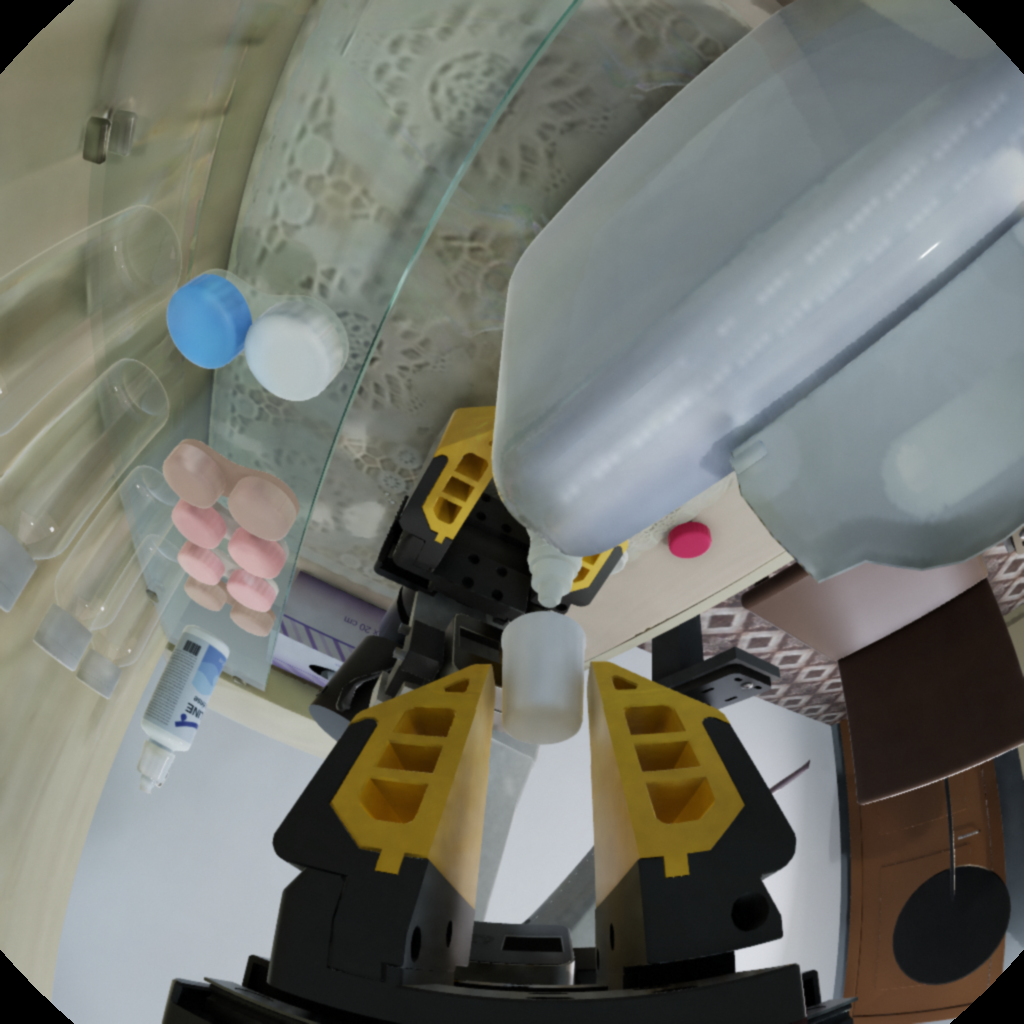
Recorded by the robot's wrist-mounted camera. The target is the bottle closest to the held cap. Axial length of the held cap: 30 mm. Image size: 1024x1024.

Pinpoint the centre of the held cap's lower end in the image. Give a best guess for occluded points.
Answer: (543, 640)
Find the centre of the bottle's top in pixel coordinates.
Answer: (548, 603)
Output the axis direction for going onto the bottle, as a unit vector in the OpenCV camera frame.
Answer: [0.15, -0.72, 0.67]
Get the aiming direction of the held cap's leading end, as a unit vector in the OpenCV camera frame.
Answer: [0.06, -0.52, 0.85]
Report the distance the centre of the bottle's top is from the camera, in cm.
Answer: 14.4 cm
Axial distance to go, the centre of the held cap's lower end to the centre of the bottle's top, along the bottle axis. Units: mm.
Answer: 13 mm
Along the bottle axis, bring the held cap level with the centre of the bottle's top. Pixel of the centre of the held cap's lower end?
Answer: (548, 604)
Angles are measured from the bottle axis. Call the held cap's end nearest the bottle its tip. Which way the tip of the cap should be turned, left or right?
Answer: It should be turned to the right.
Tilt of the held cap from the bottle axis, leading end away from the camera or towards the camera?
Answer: away
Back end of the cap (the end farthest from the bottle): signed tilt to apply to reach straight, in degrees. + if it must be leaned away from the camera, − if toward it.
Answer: 16°
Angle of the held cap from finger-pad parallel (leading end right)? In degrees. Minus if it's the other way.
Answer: 0
